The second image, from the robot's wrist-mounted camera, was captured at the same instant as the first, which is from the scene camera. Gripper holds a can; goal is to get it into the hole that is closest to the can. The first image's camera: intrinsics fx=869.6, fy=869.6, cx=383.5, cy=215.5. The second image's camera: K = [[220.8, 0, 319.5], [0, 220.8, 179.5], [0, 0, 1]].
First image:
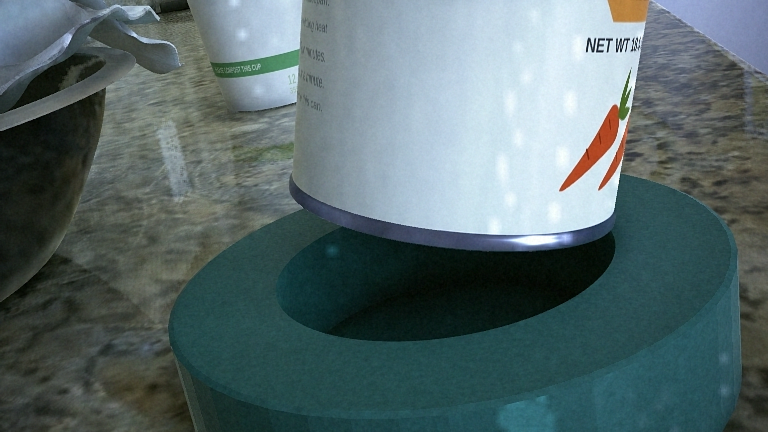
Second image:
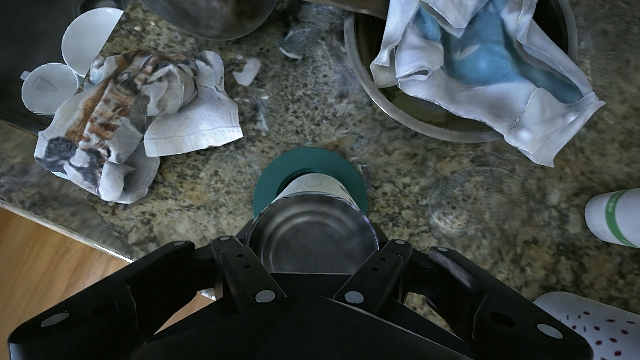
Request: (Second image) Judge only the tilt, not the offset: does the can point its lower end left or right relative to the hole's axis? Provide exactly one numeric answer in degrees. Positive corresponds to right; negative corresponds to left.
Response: +1
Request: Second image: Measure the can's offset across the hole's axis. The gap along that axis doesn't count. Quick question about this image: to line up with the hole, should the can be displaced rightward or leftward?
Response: It should be displaced leftward.
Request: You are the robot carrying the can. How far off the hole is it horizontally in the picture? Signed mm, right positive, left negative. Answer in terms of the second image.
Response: +6.3 mm
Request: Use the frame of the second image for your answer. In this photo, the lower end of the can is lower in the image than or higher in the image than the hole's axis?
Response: lower
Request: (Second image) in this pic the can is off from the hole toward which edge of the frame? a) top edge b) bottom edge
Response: b
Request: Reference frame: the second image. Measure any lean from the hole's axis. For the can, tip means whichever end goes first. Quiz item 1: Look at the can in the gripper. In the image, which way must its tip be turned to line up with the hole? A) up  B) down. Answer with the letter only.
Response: B
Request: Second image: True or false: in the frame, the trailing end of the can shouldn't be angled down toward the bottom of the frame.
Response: True
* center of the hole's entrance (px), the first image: (441, 256)
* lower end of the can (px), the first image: (450, 198)
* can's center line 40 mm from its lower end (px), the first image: (469, 23)
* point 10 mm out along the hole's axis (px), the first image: (434, 215)
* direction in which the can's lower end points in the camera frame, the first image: [-0.08, 0.96, 0.28]
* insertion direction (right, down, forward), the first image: [0.17, 0.92, 0.34]
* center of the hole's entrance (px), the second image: (310, 202)
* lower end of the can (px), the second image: (315, 208)
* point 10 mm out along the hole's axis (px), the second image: (309, 202)
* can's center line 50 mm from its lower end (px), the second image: (314, 223)
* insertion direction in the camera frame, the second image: [-0.01, 0.14, 0.99]
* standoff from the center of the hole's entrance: 10.7 mm
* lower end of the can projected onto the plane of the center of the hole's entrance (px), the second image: (315, 208)
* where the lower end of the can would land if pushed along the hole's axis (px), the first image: (456, 240)
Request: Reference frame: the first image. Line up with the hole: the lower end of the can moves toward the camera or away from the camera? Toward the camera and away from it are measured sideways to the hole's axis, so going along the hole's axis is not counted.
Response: toward
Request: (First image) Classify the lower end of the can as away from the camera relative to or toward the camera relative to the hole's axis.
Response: away
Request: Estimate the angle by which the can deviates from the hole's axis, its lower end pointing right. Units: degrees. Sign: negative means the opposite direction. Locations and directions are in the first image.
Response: -15
